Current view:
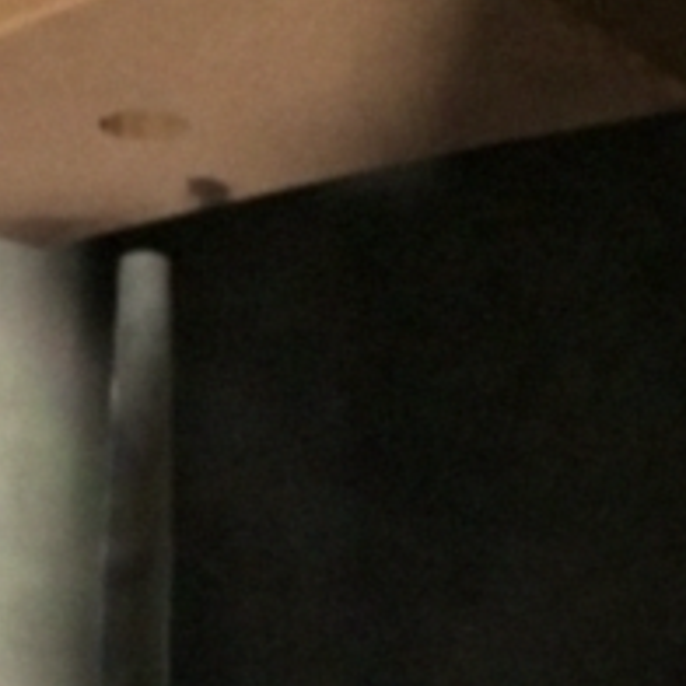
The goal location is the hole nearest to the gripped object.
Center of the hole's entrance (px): [144, 125]
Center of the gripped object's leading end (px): [145, 261]
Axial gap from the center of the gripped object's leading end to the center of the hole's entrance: 10.2 mm
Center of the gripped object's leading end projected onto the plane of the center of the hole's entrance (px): [147, 112]
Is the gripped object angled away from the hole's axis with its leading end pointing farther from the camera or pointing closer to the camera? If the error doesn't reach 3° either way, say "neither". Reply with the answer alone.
Farther
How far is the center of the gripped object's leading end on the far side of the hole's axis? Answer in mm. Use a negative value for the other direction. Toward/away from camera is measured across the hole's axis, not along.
-2.5
